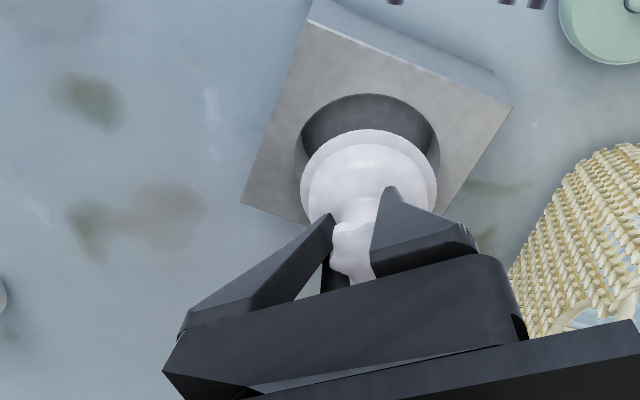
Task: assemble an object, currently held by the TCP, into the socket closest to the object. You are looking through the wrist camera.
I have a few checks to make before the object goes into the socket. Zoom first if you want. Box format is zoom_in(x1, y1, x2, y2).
zoom_in(230, 20, 480, 270)
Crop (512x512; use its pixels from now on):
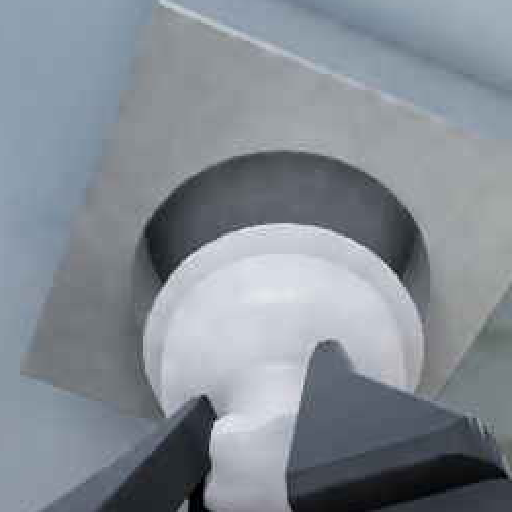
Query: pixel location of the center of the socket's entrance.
(279, 291)
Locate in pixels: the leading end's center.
(281, 348)
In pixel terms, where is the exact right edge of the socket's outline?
(430, 290)
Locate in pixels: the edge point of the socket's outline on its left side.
(131, 293)
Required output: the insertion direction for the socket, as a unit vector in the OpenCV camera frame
[0.08, -0.54, 0.84]
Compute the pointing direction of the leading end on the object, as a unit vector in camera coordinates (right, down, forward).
[0.08, -0.52, 0.85]
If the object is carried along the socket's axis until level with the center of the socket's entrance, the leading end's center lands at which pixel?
(281, 334)
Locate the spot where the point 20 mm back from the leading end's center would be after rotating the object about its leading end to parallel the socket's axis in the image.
(282, 408)
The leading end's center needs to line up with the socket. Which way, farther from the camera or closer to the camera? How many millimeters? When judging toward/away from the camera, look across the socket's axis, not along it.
9.6 mm closer
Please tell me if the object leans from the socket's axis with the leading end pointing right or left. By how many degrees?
0 degrees
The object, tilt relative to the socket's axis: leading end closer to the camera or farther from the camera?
farther
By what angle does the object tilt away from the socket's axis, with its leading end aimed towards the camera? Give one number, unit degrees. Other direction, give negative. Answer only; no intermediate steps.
-2
